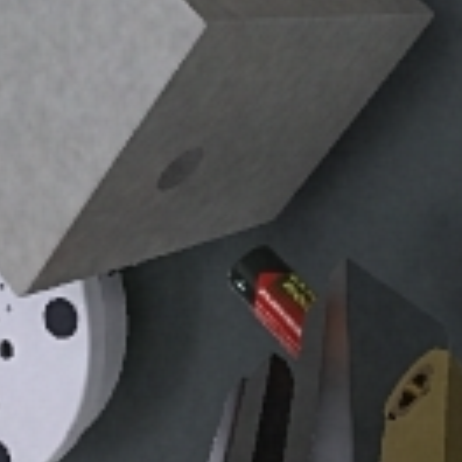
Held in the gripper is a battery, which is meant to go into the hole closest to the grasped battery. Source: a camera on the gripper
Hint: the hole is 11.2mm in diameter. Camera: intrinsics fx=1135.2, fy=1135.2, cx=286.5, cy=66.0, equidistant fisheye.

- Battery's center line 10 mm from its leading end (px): (281, 298)
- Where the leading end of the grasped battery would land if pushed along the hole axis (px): (176, 182)
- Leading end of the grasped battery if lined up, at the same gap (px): (251, 248)
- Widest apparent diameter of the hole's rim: 61 px
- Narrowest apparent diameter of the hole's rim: 22 px

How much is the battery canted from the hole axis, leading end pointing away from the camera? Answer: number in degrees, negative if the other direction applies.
9.7

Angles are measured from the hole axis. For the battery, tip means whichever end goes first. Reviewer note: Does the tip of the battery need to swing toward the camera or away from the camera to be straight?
The tip needs to swing 9.7° toward the camera.
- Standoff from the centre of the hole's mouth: 20.1 mm
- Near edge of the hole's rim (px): (173, 160)
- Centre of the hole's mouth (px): (180, 169)
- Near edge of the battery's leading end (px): (237, 252)
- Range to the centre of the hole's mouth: 20.7 cm

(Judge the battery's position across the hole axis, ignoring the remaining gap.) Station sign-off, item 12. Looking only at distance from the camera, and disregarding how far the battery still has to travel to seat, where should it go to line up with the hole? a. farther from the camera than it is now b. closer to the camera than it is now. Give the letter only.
b
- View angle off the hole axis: 69.3°
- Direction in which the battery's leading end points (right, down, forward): [-0.63, -0.59, 0.50]
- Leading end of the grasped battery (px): (246, 261)
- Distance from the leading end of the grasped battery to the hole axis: 4.4 mm
